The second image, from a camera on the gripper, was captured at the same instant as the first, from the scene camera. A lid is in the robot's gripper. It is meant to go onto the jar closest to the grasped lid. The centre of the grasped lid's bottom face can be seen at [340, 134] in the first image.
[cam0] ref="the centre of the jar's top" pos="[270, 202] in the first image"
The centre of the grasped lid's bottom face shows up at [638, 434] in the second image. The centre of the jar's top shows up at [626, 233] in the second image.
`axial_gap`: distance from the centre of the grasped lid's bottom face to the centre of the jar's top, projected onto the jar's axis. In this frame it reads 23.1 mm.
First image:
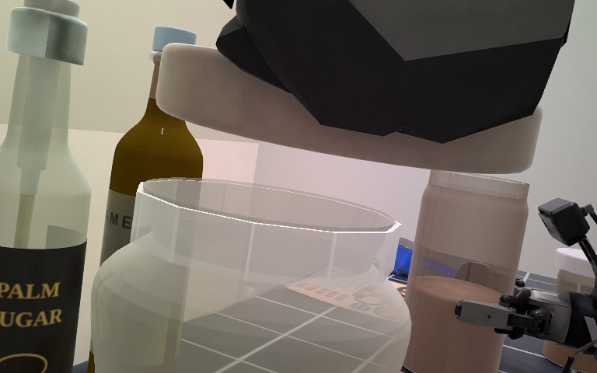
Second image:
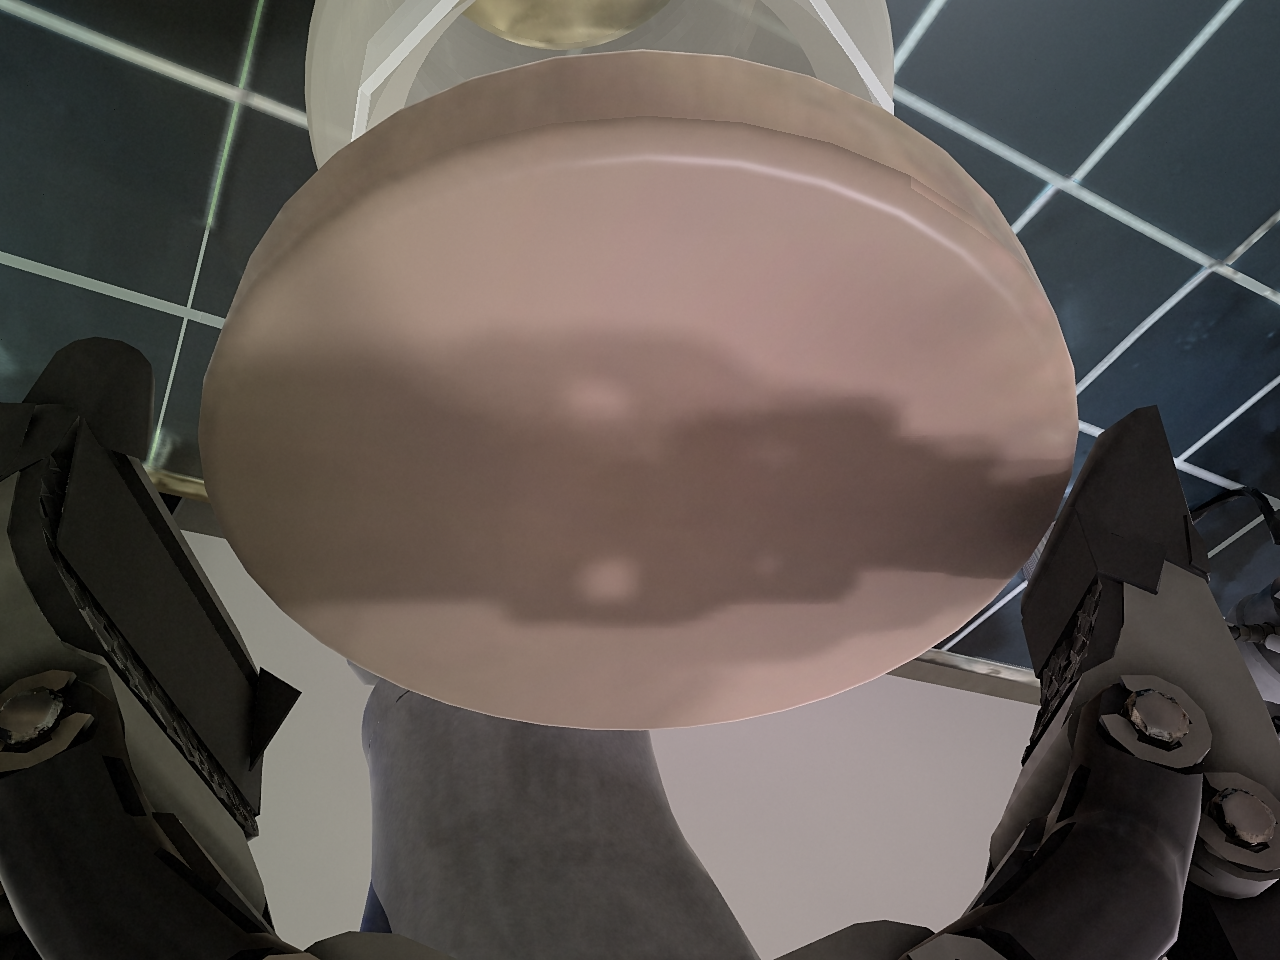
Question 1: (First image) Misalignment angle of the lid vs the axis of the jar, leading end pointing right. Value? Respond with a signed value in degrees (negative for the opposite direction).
-0.7
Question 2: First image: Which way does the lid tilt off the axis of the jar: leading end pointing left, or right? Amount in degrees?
left, 0.7 deg
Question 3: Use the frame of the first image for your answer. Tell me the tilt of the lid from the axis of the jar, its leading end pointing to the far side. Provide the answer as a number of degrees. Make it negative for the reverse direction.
5.2
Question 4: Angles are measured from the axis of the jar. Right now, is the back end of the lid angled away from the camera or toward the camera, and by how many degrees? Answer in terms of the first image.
Toward the camera, 5.2 degrees
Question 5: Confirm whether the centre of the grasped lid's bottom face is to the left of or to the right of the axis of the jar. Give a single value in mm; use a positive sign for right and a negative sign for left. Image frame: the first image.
17.4
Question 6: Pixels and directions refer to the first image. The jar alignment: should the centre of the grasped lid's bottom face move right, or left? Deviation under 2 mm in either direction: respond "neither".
left
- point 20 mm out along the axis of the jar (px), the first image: [280, 135]
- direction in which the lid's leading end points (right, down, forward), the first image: [-0.16, 0.97, 0.19]
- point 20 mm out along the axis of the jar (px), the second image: [642, 319]
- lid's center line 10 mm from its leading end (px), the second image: [640, 488]
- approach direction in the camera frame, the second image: [-0.12, -0.72, 0.68]
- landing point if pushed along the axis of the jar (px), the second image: [621, 331]
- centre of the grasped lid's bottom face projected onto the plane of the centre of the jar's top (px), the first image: [327, 211]
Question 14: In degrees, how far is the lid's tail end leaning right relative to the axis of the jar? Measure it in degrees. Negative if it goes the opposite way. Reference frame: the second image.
-5.2
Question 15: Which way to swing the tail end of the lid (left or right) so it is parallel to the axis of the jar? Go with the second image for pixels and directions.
right
